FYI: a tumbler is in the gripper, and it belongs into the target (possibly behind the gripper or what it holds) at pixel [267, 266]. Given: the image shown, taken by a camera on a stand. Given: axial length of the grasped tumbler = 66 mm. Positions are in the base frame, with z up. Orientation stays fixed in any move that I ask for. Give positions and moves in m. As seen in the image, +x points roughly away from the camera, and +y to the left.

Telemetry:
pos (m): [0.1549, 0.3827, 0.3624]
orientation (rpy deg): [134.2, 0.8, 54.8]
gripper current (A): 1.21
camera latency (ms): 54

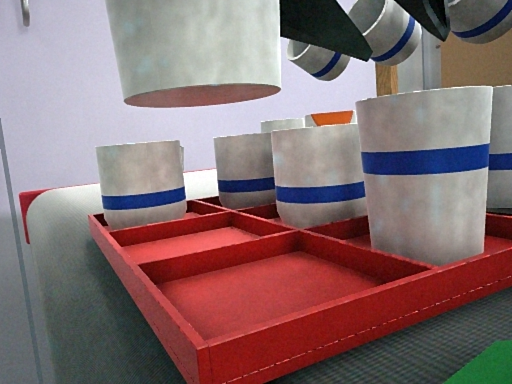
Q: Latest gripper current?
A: 1.21 A

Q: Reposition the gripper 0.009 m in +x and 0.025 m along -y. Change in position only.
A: [0.0090, -0.0250, 0.0000]
